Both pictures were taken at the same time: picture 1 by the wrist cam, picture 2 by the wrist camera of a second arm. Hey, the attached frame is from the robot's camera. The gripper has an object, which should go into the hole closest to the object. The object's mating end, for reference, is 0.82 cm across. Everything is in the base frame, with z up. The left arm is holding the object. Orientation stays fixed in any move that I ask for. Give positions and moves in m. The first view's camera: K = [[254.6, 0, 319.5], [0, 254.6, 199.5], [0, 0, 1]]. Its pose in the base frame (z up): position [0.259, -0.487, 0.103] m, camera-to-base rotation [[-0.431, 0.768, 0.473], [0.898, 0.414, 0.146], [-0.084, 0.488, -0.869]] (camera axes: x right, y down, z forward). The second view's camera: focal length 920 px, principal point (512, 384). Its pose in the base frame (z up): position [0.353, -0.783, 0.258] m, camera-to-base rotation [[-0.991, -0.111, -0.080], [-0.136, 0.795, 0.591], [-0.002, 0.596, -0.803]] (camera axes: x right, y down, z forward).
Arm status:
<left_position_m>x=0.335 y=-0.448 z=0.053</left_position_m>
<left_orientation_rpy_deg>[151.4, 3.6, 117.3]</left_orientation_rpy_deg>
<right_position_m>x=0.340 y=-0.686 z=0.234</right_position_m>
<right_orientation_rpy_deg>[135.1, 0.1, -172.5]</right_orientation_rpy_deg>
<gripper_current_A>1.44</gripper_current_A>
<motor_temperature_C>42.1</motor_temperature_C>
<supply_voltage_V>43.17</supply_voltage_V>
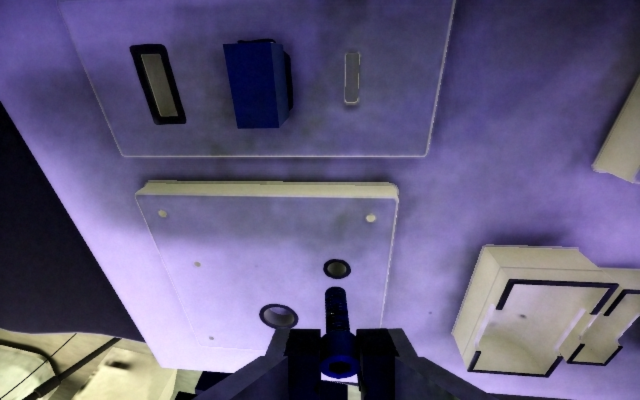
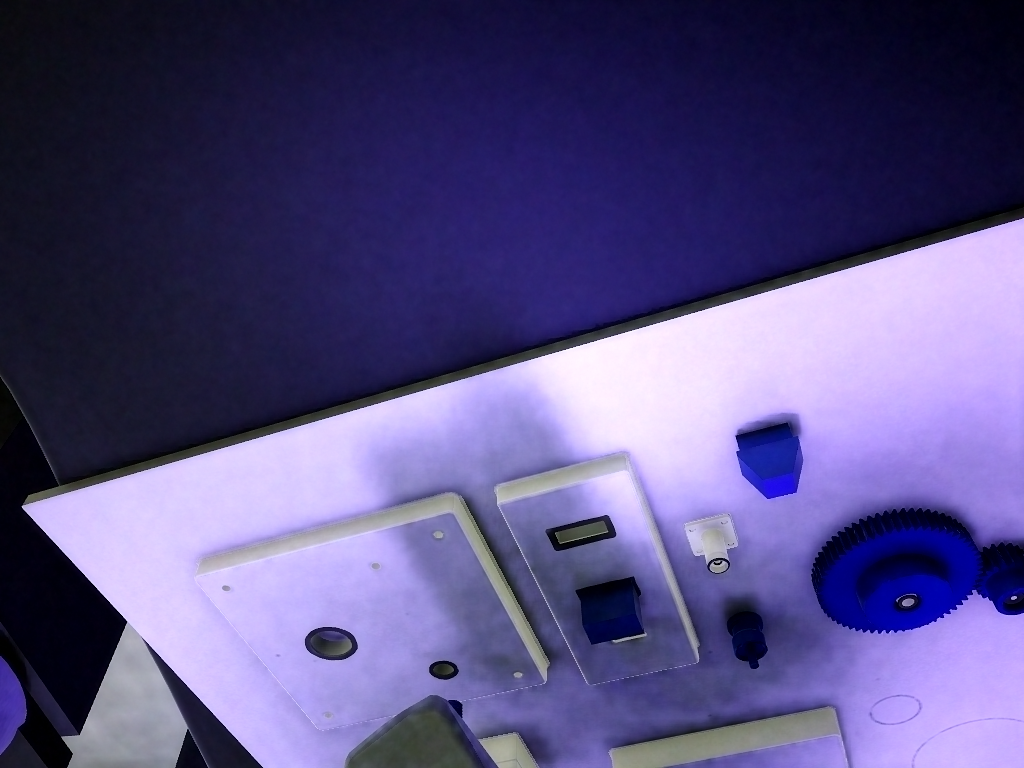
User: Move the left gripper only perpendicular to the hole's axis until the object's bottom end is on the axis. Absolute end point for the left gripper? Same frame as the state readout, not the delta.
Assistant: x=0.340 y=-0.445 z=0.053
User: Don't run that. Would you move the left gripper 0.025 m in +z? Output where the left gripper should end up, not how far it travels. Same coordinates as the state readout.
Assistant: x=0.335 y=-0.448 z=0.078
